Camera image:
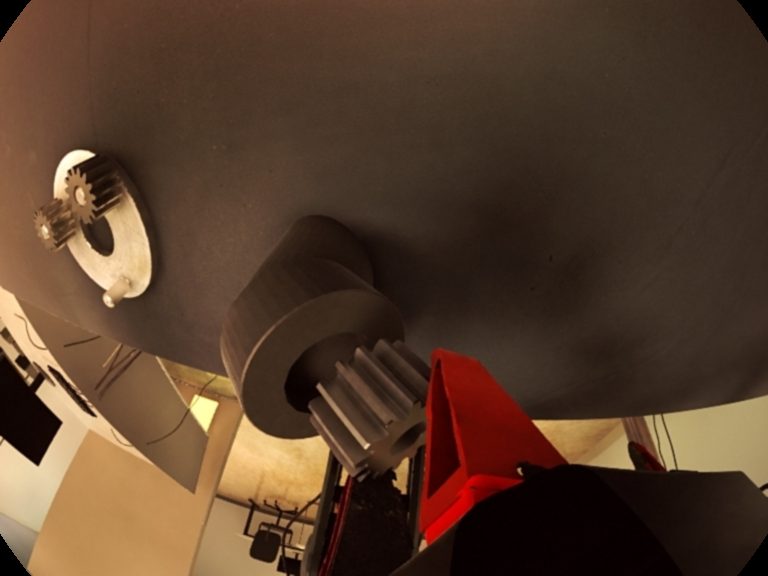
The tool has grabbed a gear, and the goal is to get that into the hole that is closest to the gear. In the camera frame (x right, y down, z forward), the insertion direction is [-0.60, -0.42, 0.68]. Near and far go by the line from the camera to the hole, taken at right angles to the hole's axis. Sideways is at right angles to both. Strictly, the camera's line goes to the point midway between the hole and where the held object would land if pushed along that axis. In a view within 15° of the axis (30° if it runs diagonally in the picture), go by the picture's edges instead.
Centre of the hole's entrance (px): (332, 376)
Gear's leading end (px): (361, 387)
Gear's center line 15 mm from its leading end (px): (388, 417)
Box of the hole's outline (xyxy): [284, 331, 374, 413]
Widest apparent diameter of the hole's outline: 103 px
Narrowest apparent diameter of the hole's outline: 66 px
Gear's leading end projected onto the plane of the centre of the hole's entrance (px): (331, 353)
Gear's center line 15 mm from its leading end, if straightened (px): (388, 415)
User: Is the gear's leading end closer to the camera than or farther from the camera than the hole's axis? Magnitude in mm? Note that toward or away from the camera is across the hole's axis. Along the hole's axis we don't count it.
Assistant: 11.4 mm closer
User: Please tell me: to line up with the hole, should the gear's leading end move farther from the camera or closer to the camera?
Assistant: Farther
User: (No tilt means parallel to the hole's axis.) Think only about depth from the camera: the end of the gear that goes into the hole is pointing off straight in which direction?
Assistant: Toward the camera
